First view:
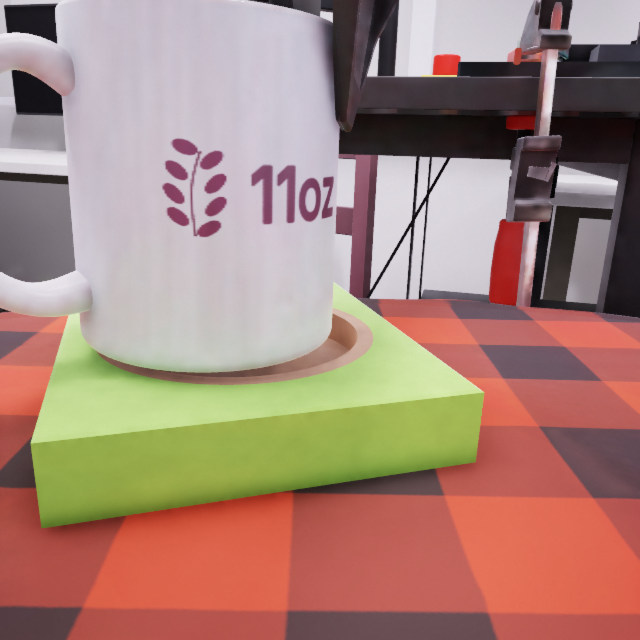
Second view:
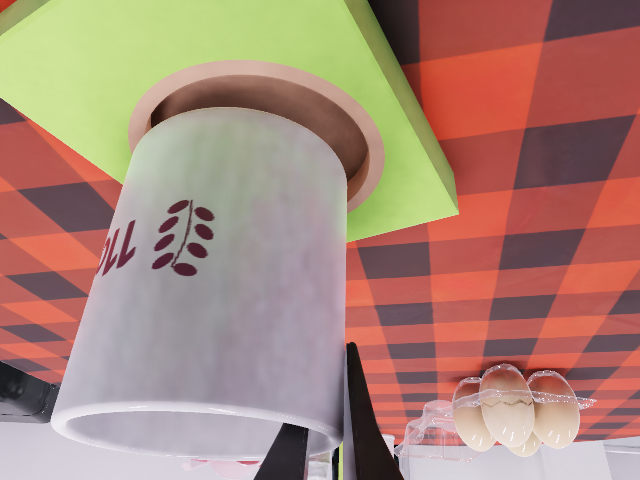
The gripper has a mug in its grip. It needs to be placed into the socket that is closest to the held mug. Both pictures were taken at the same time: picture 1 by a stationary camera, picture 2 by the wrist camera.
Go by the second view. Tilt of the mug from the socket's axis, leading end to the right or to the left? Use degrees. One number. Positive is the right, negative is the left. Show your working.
Leading end at (242, 181)
50 mm back along its center line: (226, 295)
If it were straight, that would be at (223, 295)
The difference has a component of 3.0 px to the right
At about 2.97 px/mm, that's 3.0 / 2.97 = 1.0 mm
Its tail end leans asin(1.0 / 50) = 1° that way, so its leading end points to the left
So: -1

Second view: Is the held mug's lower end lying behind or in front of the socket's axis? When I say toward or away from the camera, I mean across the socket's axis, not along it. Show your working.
The second view: leading end at (242, 181), socket at (258, 164)
The first view: leading end at (211, 330), socket at (238, 331)
Let g be the gap along the axis, d the offset away from the second view's camera, and s the offset to the right in the second view
s ≈ -5.1 mm
In the second view it looks 7.7 mm out along the axis: 0.77 g + 0.64 d + 0.01 s = 7.7
In the first view it looks 0.5 mm out along the axis: 0.95 g - 0.27 d - 0.17 s = 0.5
Solving: g = 2.3 mm, d = 9.4 mm
So: behind

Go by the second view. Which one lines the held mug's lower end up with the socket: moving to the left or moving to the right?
right
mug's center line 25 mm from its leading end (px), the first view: (210, 259)
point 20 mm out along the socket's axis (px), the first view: (237, 276)
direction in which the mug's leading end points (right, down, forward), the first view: [-0.05, 0.95, 0.31]
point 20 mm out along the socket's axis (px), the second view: (252, 206)
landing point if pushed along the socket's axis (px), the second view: (242, 176)
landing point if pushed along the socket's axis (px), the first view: (211, 336)

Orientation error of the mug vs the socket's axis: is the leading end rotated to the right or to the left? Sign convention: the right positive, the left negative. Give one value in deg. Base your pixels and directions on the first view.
-1

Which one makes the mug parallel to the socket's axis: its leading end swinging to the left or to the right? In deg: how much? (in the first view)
1° right

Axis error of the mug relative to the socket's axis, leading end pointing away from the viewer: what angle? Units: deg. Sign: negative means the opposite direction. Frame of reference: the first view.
1
